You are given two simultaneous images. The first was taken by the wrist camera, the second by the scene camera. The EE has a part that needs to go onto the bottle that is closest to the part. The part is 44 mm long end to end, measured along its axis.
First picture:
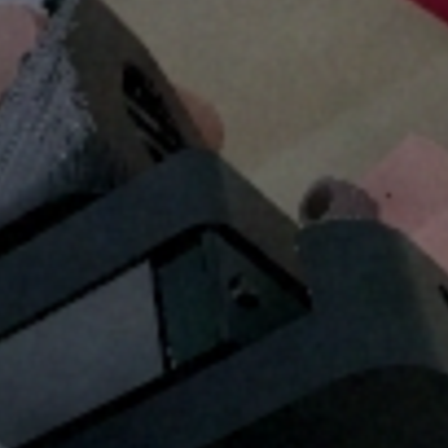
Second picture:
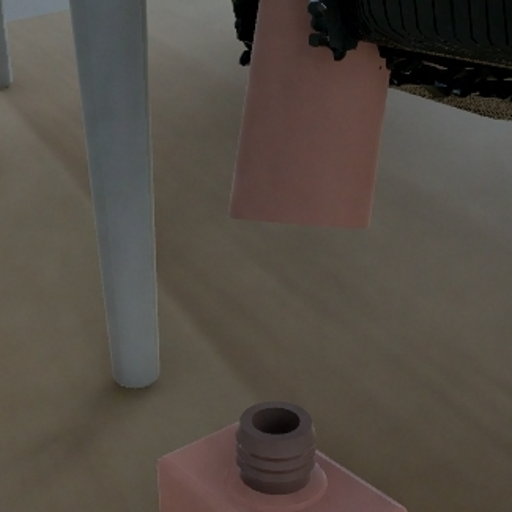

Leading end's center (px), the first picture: [176, 144]
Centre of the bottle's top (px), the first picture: [318, 203]
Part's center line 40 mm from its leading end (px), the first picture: [14, 61]
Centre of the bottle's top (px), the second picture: [275, 420]
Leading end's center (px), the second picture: [296, 222]
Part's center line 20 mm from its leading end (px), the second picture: [319, 59]
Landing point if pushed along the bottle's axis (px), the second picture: [292, 417]
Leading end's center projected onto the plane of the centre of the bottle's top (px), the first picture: [317, 215]
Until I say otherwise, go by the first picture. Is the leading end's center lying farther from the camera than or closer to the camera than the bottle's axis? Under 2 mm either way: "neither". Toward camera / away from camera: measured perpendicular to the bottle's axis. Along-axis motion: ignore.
neither
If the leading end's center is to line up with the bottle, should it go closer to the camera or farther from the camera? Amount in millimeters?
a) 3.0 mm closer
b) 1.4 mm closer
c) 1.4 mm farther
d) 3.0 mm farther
c
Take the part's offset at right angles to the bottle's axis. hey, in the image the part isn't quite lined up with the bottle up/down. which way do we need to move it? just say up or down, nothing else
up
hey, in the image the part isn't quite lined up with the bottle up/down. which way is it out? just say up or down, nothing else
down
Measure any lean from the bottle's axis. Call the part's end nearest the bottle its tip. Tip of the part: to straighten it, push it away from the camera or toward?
Toward
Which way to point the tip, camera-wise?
Toward the camera.
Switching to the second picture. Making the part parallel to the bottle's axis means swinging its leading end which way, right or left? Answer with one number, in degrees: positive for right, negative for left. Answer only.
7
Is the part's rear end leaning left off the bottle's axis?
No
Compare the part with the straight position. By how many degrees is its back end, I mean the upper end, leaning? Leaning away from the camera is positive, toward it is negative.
+23°
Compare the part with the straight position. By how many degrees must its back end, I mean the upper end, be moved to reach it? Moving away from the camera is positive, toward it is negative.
-23°
